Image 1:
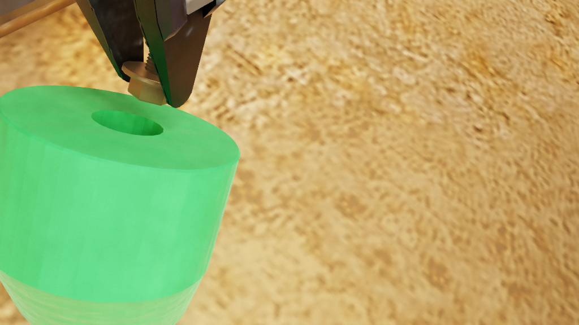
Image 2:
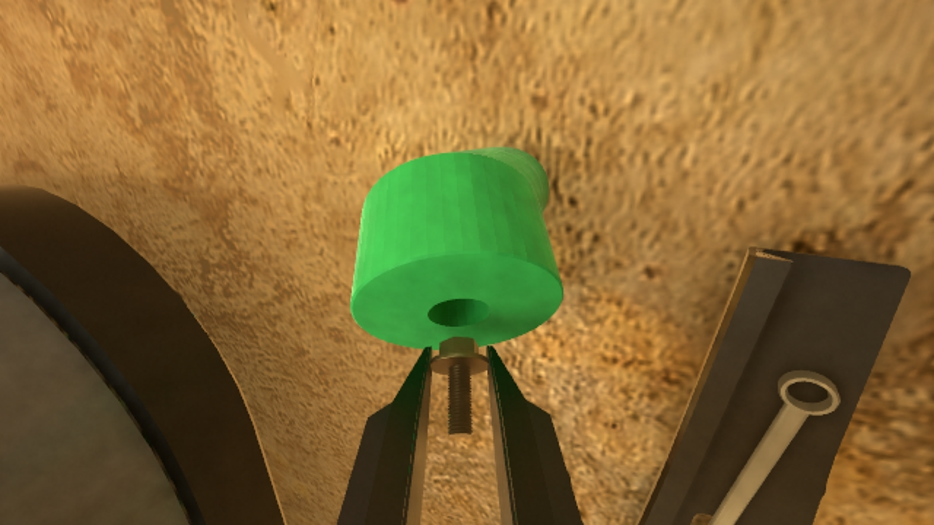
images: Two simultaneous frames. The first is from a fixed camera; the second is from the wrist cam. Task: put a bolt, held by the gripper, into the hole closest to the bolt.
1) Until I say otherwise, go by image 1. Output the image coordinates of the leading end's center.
(149, 97)

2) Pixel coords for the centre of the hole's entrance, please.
(128, 122)

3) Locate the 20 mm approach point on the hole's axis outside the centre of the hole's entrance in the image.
(142, 56)

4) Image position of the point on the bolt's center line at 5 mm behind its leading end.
(153, 82)

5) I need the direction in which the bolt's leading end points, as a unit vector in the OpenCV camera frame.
[-0.33, 0.89, 0.32]

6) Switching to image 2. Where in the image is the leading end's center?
(459, 343)

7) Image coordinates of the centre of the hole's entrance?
(459, 313)

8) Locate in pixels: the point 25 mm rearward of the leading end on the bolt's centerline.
(460, 425)

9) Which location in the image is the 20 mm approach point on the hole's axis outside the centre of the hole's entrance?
(463, 374)

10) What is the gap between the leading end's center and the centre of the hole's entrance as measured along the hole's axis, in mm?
7.8 mm

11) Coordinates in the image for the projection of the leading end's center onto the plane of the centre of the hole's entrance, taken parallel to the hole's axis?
(457, 321)

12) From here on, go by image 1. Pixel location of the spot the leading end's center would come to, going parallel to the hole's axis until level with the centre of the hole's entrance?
(144, 122)

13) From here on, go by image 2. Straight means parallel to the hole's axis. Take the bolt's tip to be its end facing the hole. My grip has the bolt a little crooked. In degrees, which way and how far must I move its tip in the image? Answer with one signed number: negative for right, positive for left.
3°

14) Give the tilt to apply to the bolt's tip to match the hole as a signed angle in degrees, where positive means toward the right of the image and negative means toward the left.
-3°

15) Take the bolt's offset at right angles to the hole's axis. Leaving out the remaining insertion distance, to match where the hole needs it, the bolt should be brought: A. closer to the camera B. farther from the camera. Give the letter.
A

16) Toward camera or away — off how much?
6.1 mm away from the camera.
